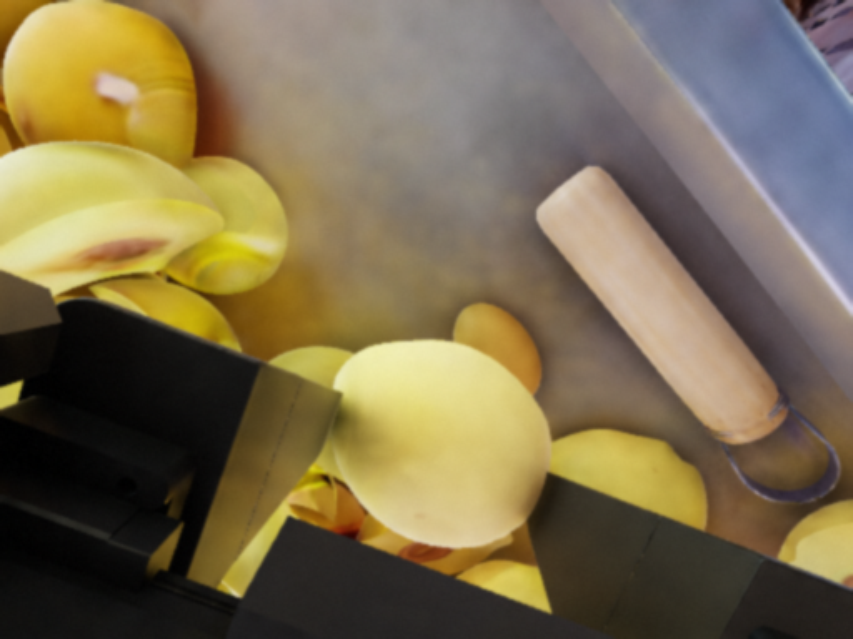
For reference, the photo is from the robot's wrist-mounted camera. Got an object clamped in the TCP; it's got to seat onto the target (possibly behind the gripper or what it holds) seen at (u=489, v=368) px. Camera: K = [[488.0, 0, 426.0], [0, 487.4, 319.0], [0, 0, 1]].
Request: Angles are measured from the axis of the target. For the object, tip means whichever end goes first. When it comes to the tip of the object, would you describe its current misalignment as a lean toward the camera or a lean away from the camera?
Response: Toward
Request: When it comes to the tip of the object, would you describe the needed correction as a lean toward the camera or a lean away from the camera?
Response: Away
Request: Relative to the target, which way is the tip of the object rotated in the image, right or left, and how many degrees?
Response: Left, 12 degrees
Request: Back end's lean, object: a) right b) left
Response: a
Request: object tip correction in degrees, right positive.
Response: 12
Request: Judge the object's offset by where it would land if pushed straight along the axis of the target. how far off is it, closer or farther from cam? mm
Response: farther, 7 mm
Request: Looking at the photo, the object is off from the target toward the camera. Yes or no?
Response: No
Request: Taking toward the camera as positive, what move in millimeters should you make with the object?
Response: 7 mm
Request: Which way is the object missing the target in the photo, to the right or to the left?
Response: It's missing it to the left.
